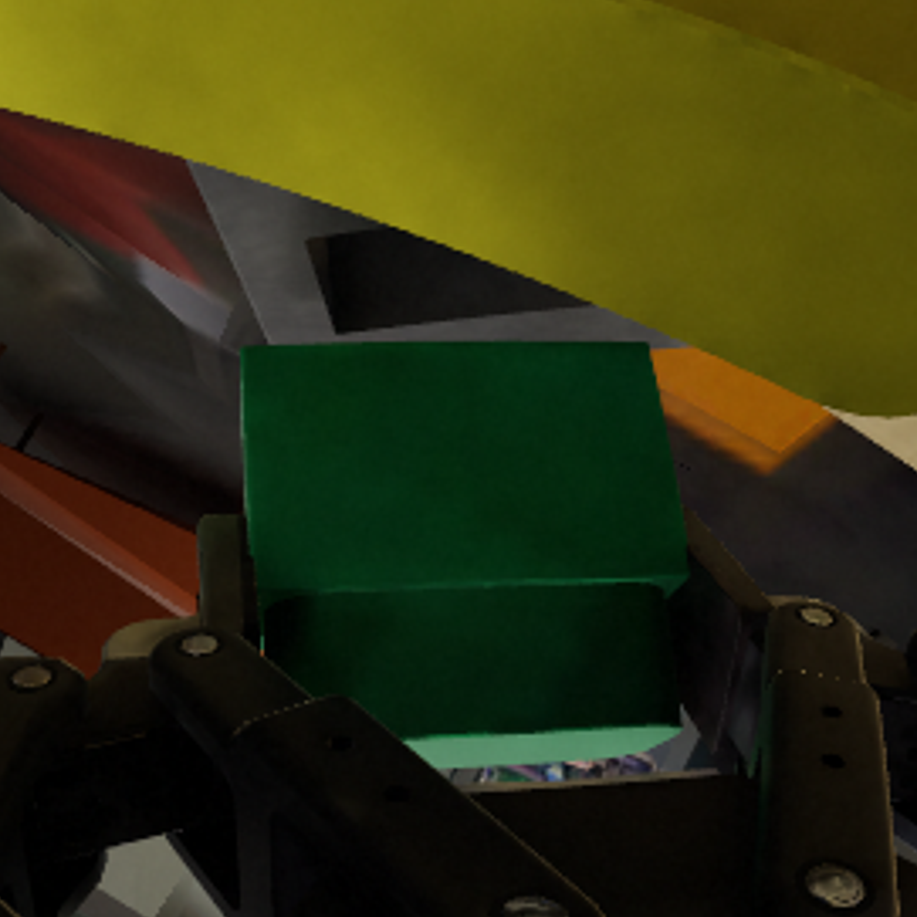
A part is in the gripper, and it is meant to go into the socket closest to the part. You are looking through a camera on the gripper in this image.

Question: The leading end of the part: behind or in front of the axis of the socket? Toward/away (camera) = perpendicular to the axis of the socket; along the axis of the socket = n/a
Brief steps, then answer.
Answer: Leading end at (437, 389), socket at (501, 267)
Gap along the axis ≈ 27.0 mm
Pushed straight in, it lands at (418, 250)
Its miss has a component of 27.5 px toward the viewer
Scale that way ≈ 3.13 px/mm
Offset = 27.5 / 3.13 = 8.8 mm
Answer: In front

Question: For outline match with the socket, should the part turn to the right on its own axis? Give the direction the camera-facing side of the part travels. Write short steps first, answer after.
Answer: Across its leading end, its midline runs from (240, 395) to (621, 388)
Matched to the socket, that would run from (245, 414) to (629, 368)
So it's rolled about 13° to the right
Answer: No

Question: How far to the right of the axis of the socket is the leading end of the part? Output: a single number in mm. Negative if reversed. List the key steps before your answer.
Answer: Leading end at (437, 389), socket at (501, 267)
Gap along the axis ≈ 27.0 mm
Pushed straight in, it lands at (418, 250)
Its miss has a component of 78.6 px to the left
Scale that way ≈ 5.72 px/mm
Offset = 78.6 / 5.72 = 13.7 mm
Answer: -13.7

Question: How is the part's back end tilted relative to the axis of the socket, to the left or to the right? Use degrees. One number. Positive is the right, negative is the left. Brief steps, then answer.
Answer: Leading end at (437, 389)
50 mm back along its center line: (470, 696)
If it were straight, that would be at (467, 697)
The difference has a component of 2.8 px to the right
At about 6.8 px/mm, that's 2.8 / 6.8 = 0.4 mm
Its back end leans asin(0.4 / 50) = 0° that way
Answer: 0
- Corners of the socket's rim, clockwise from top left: (303, 239), (689, 196), (669, 299), (335, 335)
